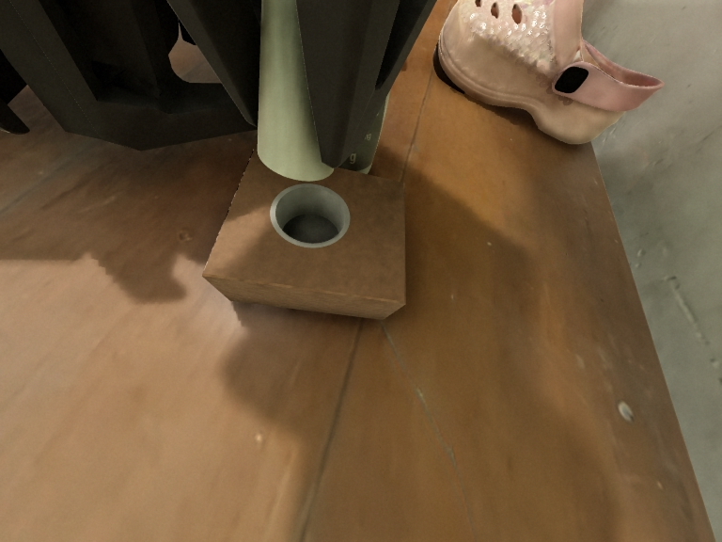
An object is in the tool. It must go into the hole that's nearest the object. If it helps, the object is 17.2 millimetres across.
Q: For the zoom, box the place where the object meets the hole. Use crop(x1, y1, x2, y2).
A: crop(160, 0, 450, 290)
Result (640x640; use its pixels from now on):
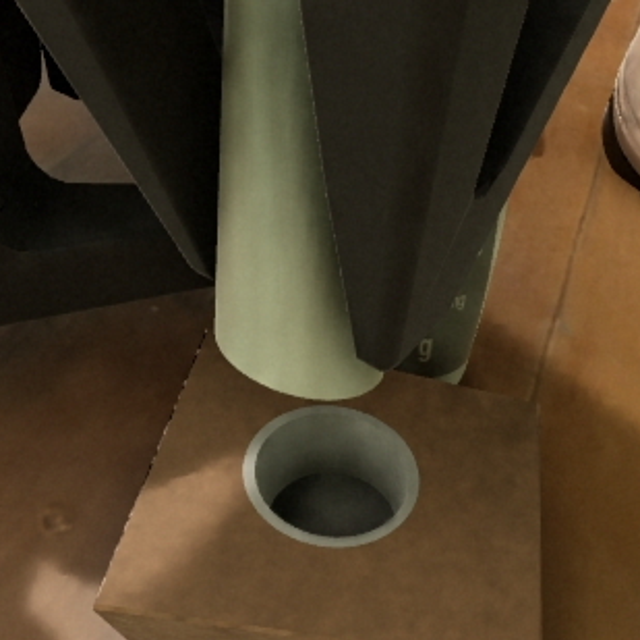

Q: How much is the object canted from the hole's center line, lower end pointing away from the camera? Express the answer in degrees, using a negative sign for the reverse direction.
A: -11

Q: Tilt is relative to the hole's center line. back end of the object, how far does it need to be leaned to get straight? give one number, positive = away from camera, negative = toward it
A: -11°
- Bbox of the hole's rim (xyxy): [254, 413, 408, 537]

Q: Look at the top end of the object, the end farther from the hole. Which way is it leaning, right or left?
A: Right

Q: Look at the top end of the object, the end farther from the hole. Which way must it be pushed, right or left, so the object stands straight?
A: Left
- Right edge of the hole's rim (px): (408, 475)
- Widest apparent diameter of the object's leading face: 173 px
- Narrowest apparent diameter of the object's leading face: 87 px
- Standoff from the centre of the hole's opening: 24 mm
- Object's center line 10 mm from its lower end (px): (313, 245)
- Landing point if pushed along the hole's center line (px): (311, 485)
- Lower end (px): (304, 350)
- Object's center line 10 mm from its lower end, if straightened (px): (299, 254)
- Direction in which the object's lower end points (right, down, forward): [-0.30, 0.57, 0.77]
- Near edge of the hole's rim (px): (336, 537)

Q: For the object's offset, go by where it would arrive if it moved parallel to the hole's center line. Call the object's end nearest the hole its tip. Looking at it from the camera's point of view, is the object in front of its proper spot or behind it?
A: front

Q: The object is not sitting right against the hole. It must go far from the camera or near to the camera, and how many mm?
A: Far from the camera, by 3 mm.
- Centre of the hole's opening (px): (334, 471)
